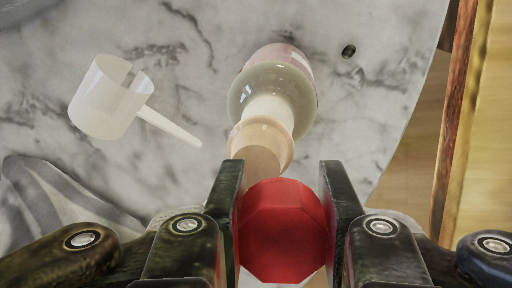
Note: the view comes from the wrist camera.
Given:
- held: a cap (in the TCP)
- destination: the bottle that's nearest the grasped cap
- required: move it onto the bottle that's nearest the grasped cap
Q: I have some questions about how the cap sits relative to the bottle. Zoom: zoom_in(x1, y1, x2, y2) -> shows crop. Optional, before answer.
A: zoom_in(170, 88, 370, 288)
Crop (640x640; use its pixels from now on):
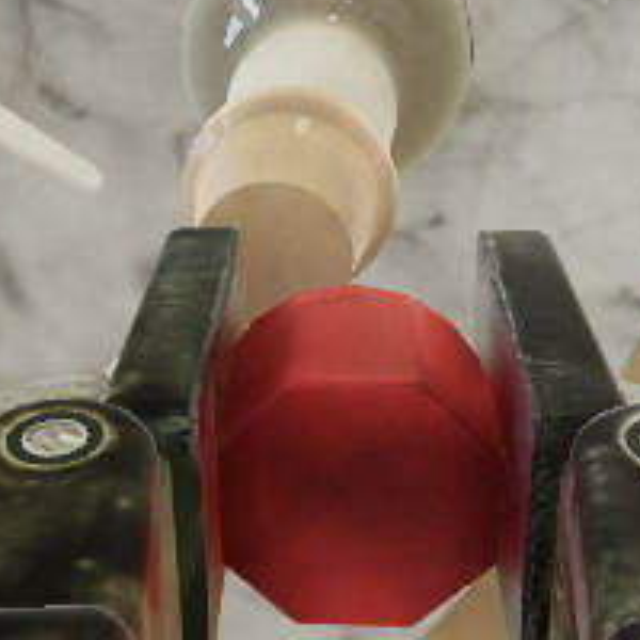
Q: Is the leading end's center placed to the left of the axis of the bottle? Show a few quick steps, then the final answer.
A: Leading end at (352, 405), bottle at (272, 258)
Gap along the axis ≈ 27.7 mm
Pushed straight on, it lands at (363, 276)
Its miss has a component of 92.6 px to the right
Scale that way ≈ 9.26 px/mm
Offset = 92.6 / 9.26 = 10.0 mm
=> No
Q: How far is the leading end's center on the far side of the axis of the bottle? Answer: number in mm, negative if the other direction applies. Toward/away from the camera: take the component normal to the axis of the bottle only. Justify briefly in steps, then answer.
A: Leading end at (352, 405), bottle at (272, 258)
Gap along the axis ≈ 27.7 mm
Pushed straight on, it lands at (363, 276)
Its miss has a component of 3.0 px further from the camera
Scale that way ≈ 8.47 px/mm
Offset = 3.0 / 8.47 = 0.4 mm
=> 0.4
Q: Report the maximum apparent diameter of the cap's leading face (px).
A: 272
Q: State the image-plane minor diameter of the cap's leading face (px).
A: 232
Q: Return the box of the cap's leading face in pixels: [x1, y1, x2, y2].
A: [217, 283, 488, 517]
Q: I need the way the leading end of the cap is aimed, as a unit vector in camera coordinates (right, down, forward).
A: [0.04, -0.38, 0.92]
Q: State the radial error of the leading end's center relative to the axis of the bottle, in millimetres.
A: 10.0
